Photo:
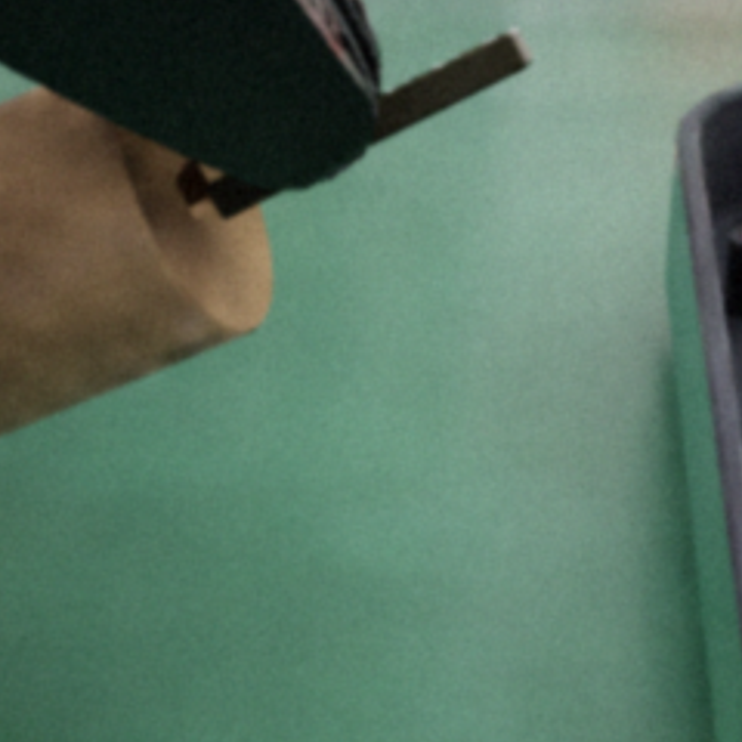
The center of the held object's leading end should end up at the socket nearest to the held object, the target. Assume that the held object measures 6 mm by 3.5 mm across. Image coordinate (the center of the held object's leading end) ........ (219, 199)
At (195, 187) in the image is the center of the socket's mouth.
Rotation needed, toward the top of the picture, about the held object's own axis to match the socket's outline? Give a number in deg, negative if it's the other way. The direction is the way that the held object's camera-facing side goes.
-11.2
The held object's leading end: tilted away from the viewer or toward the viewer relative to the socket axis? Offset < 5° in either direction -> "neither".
Toward
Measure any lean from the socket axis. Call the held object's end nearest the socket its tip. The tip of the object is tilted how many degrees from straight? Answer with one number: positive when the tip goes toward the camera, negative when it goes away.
+7.8°
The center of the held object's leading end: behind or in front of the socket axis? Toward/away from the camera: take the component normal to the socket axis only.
In front
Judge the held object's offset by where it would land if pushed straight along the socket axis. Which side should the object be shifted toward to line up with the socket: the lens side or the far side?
the far side
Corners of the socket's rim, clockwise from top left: (192, 153), (215, 194), (197, 222), (174, 181)
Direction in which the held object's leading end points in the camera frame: [-0.89, 0.45, 0.07]
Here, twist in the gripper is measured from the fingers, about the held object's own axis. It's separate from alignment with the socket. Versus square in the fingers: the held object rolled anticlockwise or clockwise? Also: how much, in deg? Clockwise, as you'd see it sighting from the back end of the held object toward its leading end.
Clockwise, 13.5°
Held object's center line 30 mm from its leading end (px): (522, 45)
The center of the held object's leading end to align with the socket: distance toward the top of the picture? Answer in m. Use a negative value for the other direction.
0.0018
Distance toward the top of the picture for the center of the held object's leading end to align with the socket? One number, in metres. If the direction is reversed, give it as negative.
0.0018
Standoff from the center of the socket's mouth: 0.0031 m
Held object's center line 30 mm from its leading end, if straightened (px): (523, 70)
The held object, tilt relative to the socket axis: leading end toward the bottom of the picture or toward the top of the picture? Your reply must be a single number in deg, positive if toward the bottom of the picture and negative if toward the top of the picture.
3.8
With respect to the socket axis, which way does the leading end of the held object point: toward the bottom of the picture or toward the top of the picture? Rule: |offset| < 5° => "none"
none
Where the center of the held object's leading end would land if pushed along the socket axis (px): (188, 212)
